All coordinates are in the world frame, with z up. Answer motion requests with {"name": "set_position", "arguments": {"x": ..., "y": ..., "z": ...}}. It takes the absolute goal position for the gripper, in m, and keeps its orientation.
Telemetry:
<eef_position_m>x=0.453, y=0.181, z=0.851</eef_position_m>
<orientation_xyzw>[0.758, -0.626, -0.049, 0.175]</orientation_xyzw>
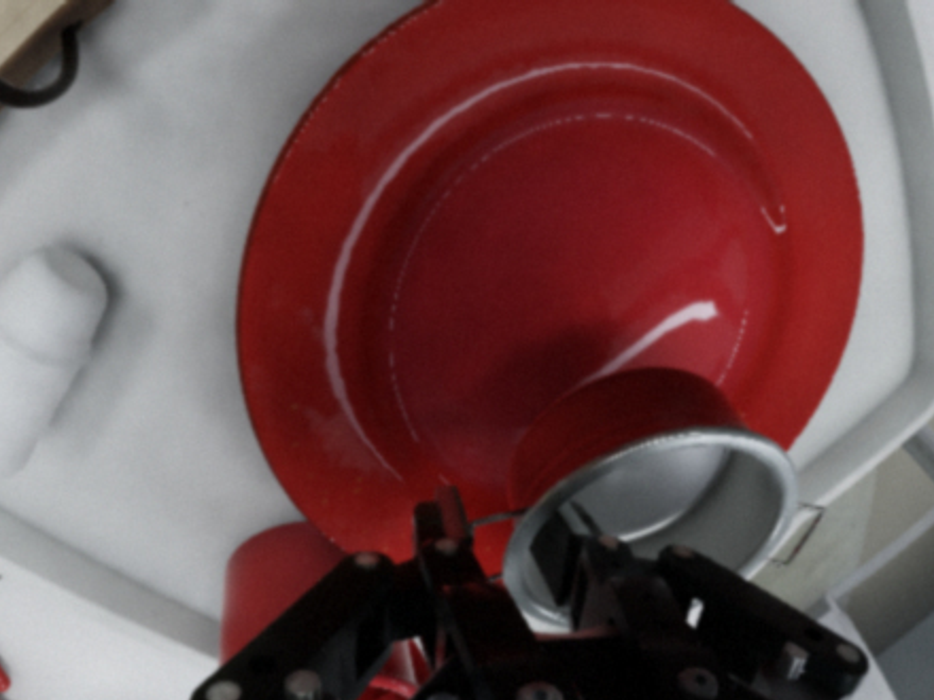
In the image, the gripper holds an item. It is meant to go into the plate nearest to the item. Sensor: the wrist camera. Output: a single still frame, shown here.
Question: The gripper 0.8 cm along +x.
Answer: {"name": "set_position", "arguments": {"x": 0.461, "y": 0.181, "z": 0.851}}
